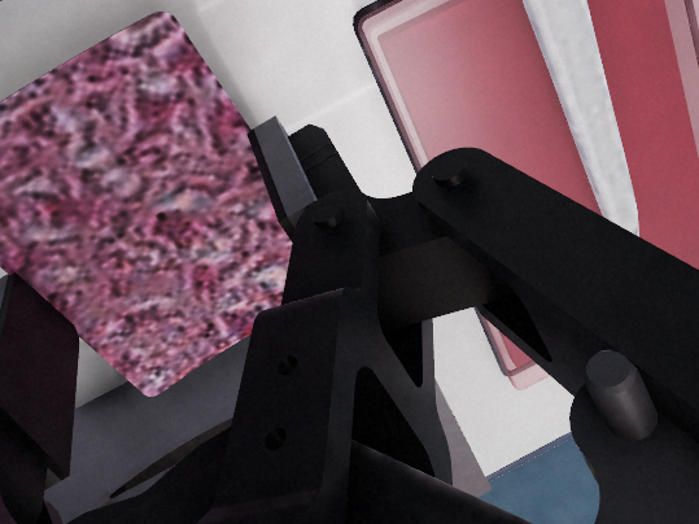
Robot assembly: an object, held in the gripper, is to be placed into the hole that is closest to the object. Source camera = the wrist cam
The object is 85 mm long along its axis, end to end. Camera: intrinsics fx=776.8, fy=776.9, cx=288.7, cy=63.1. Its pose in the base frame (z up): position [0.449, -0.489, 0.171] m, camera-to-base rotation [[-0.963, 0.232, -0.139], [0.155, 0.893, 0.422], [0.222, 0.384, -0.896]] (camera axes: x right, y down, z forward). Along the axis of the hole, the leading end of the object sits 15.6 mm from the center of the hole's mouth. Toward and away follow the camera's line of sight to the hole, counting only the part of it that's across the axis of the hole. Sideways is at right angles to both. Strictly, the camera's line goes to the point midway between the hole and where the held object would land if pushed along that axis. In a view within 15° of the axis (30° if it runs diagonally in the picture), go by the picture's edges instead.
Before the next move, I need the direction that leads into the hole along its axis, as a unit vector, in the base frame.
[-0.27, 0.96, 0.00]

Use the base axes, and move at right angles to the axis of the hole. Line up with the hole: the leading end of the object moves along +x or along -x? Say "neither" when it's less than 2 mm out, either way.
+x

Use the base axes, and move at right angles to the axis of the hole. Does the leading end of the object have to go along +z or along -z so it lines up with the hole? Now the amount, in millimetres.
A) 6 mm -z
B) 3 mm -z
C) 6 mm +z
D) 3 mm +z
C

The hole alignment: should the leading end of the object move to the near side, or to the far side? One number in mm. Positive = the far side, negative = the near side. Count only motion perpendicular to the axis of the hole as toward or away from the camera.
0

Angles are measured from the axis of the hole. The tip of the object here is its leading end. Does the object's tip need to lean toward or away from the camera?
It needs to lean toward the camera.

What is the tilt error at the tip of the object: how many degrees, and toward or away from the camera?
6° away from the camera

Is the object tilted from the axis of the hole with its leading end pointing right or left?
right
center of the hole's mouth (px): (217, 433)
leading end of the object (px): (251, 337)
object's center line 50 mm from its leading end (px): (137, 208)
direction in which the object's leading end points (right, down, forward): [0.43, 0.71, 0.56]
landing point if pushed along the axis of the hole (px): (278, 379)
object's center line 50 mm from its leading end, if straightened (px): (147, 182)
